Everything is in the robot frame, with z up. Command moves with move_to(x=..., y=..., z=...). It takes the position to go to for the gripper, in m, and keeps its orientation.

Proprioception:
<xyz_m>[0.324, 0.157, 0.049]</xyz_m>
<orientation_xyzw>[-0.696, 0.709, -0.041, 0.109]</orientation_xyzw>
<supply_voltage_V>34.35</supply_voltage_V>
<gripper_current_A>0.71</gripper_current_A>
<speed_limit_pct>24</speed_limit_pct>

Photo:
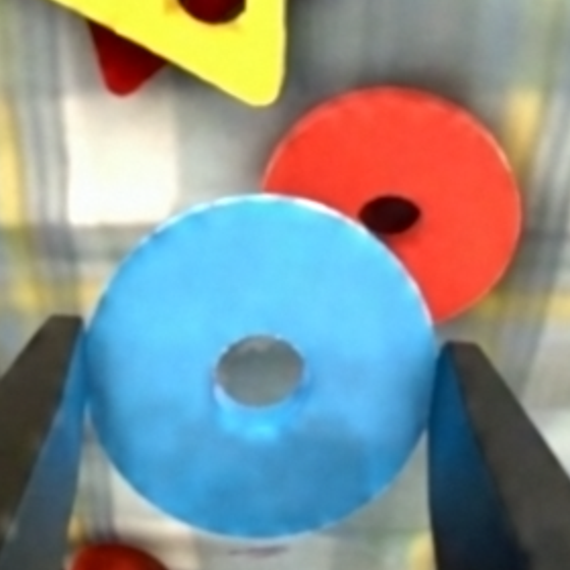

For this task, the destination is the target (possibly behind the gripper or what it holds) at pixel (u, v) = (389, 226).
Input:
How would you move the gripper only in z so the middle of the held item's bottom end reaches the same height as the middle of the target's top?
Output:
move_to(x=0.324, y=0.157, z=0.012)

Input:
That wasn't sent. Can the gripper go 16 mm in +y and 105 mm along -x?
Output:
move_to(x=0.219, y=0.173, z=0.049)
